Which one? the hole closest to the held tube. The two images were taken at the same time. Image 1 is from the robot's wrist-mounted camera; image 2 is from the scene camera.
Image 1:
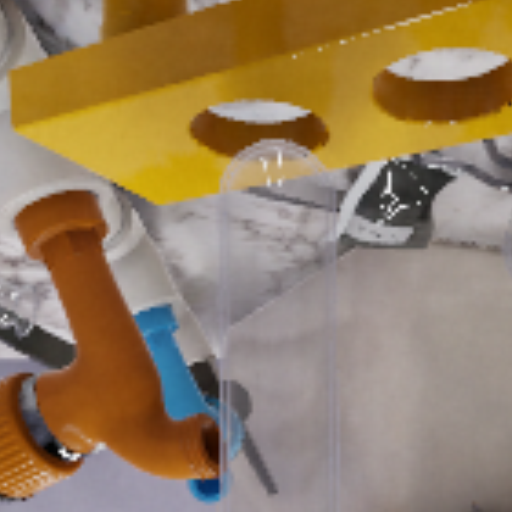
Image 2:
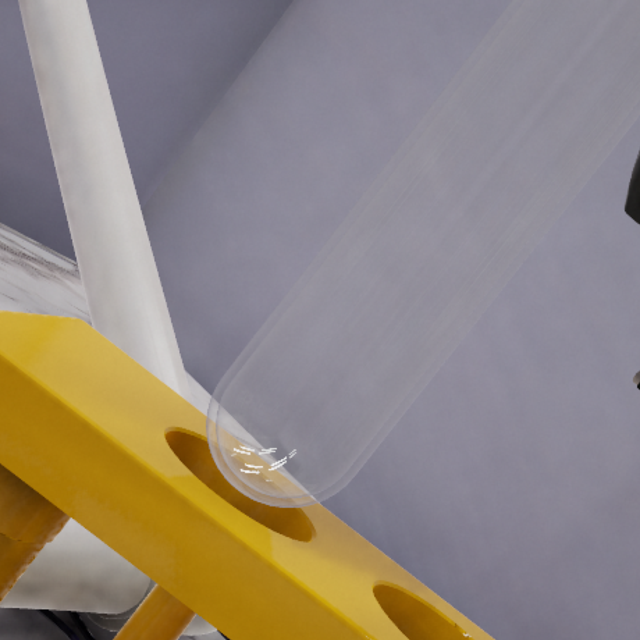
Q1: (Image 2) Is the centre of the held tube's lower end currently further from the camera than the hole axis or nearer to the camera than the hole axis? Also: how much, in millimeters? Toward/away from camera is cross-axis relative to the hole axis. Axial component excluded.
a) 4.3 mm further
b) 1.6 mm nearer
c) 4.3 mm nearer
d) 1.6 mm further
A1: c
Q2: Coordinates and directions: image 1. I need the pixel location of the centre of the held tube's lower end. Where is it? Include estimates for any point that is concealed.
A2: [276, 145]
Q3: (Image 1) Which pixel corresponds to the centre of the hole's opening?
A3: [259, 133]
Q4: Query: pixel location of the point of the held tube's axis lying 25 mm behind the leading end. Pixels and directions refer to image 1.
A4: [278, 295]
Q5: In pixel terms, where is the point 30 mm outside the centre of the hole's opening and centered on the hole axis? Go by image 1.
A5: [261, 319]
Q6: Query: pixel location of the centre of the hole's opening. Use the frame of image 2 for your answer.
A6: [242, 483]
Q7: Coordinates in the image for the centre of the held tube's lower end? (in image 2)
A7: [240, 489]
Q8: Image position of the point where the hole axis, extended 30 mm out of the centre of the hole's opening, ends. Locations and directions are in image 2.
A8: [390, 292]
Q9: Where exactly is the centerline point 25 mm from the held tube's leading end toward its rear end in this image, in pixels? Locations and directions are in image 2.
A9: [368, 325]
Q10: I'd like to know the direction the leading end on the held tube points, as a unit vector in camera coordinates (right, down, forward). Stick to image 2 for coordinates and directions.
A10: [-0.62, 0.78, 0.07]
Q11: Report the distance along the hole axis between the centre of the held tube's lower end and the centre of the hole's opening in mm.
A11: 0.4 mm
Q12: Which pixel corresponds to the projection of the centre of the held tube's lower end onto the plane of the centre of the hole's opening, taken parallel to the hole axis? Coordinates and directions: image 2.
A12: [238, 491]
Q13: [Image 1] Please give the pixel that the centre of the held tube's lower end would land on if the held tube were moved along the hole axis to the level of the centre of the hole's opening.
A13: [276, 143]
